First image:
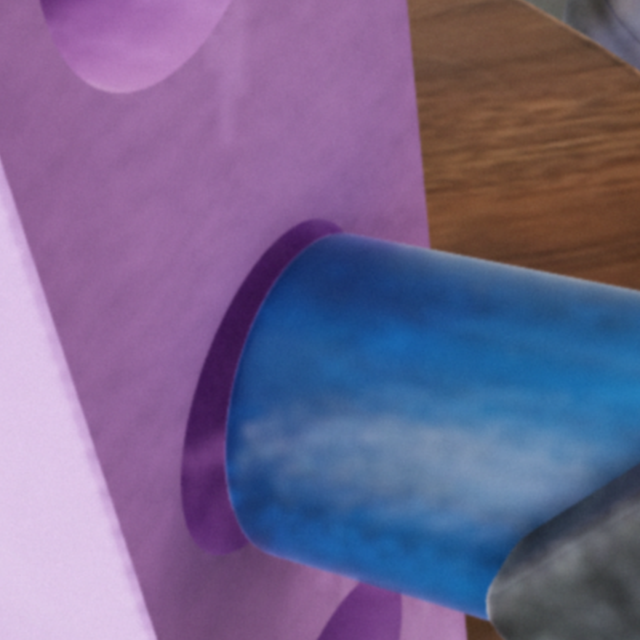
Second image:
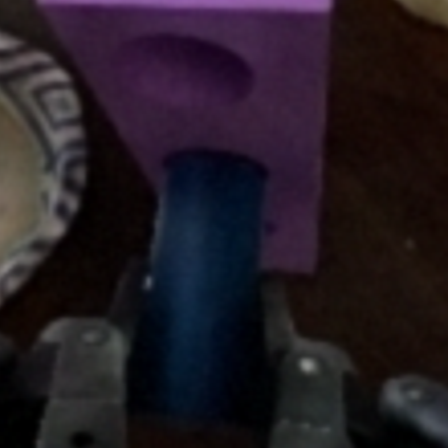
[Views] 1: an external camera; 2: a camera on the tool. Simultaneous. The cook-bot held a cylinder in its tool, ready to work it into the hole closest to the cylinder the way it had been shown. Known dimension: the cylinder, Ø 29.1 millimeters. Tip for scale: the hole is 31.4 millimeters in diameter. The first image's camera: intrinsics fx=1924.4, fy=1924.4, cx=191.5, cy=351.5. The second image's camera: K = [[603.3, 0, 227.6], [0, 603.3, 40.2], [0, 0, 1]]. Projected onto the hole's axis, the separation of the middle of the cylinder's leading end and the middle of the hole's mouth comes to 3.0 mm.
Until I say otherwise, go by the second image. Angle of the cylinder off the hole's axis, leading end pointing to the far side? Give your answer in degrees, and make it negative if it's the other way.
+6.5

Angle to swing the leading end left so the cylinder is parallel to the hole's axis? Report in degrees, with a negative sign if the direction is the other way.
-0.5

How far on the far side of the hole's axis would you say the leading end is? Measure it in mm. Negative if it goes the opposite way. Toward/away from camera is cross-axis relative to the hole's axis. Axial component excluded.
0

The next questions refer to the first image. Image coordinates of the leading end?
(306, 392)

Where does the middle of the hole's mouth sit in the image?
(274, 388)

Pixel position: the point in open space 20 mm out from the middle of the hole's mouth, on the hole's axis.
(480, 461)

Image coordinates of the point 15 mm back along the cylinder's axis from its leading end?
(461, 431)

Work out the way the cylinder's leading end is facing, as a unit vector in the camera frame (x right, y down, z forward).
[-0.84, -0.21, 0.50]

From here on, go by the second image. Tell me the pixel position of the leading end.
(215, 179)

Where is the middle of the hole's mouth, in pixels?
(215, 169)

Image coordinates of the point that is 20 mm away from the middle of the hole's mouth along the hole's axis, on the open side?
(206, 239)

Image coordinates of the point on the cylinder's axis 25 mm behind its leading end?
(205, 267)

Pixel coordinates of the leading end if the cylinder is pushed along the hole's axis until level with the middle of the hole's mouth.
(217, 169)

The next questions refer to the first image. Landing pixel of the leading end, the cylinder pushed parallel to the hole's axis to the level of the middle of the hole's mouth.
(276, 382)
